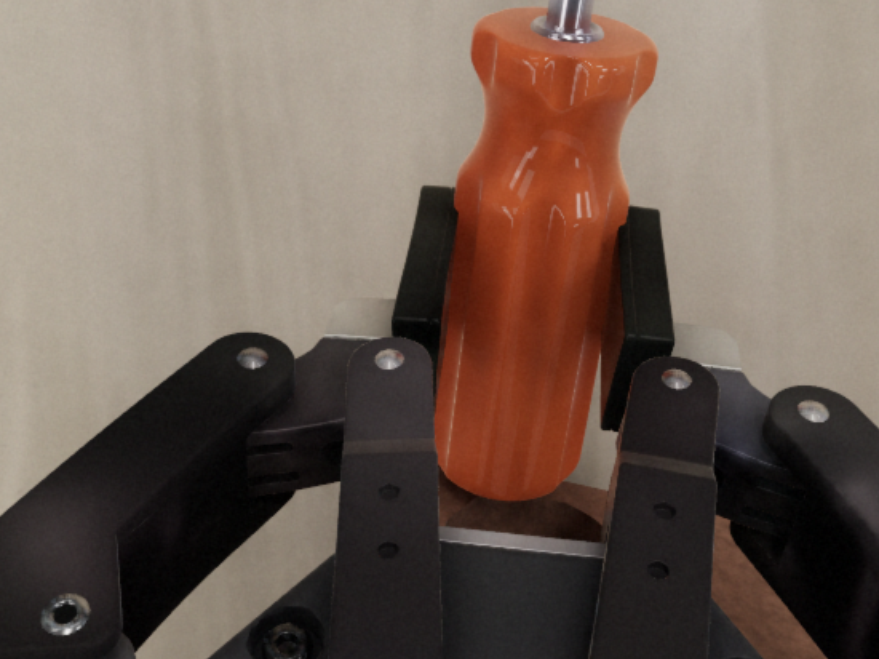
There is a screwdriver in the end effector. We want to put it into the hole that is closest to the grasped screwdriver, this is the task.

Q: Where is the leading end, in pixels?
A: (500, 464)
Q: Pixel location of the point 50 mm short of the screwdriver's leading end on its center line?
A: (536, 232)
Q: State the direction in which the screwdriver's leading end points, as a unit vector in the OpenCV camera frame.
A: [-0.10, 0.88, 0.46]
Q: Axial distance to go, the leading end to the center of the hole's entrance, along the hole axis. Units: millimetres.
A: 4 mm
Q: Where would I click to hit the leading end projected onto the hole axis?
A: (544, 535)
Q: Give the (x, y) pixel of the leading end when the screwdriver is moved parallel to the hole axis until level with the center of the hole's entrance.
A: (495, 480)
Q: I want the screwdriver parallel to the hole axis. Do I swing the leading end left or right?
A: Left
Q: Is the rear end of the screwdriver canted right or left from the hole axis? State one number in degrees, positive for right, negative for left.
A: -6
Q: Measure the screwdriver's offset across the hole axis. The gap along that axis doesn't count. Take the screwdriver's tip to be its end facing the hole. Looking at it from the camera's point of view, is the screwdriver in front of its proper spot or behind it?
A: behind
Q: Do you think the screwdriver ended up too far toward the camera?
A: No
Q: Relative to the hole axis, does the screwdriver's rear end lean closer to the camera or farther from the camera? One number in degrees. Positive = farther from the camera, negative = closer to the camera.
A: -5
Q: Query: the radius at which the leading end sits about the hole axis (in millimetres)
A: 21 mm
